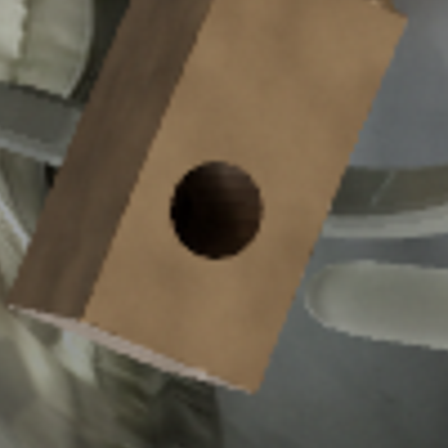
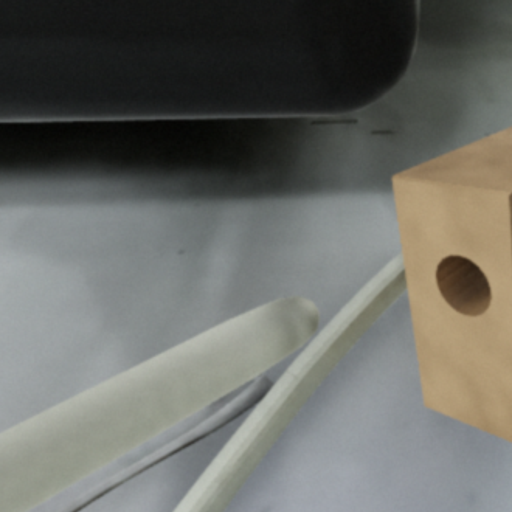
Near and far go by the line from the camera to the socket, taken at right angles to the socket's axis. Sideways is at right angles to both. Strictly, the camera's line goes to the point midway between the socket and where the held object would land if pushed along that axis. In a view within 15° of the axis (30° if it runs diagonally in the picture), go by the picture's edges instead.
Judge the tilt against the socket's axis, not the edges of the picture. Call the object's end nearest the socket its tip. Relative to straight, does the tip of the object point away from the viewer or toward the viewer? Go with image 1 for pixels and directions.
toward
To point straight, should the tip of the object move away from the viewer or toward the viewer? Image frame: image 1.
away
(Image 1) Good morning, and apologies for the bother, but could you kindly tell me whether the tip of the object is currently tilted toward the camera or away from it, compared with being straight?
Toward
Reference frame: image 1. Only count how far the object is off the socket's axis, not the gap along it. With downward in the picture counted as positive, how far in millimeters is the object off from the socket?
+7.7 mm
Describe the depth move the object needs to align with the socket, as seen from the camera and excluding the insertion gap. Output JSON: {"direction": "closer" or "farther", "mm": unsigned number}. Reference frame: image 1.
{"direction": "closer", "mm": 5.1}
